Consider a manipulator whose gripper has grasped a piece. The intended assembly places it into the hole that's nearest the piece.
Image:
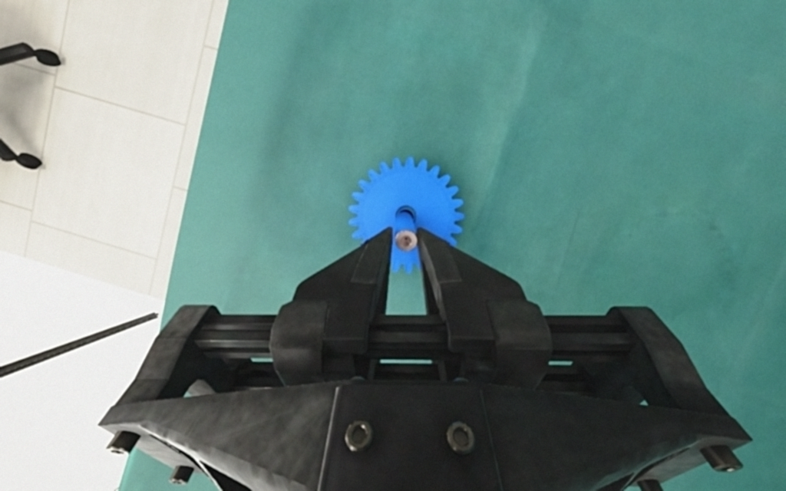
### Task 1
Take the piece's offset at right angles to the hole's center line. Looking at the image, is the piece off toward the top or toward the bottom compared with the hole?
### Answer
It's off toward the bottom of the image.
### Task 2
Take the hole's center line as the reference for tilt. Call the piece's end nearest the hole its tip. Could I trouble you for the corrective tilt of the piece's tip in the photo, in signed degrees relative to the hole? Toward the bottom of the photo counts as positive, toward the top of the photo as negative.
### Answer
+13°
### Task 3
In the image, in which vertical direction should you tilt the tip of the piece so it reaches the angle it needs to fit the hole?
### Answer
Down
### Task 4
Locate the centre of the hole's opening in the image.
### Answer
(405, 215)
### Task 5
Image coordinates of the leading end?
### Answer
(403, 220)
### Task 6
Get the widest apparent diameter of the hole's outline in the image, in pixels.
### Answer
20 px
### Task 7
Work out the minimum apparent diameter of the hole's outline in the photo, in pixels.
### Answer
19 px
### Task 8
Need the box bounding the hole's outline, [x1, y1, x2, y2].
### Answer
[396, 206, 415, 225]
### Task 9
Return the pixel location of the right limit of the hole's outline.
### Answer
(415, 215)
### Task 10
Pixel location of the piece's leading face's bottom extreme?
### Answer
(403, 228)
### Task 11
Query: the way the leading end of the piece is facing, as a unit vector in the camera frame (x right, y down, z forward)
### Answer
[0.01, -0.30, 0.95]
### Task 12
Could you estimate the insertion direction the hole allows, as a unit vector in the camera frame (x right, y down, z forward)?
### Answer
[0.04, -0.08, 1.00]
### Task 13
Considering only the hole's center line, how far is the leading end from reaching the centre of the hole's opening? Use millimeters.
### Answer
Unclear from nearly end-on: roughly 0 to 17 mm. A side view would help.
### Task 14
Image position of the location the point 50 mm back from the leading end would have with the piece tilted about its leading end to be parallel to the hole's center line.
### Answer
(403, 219)
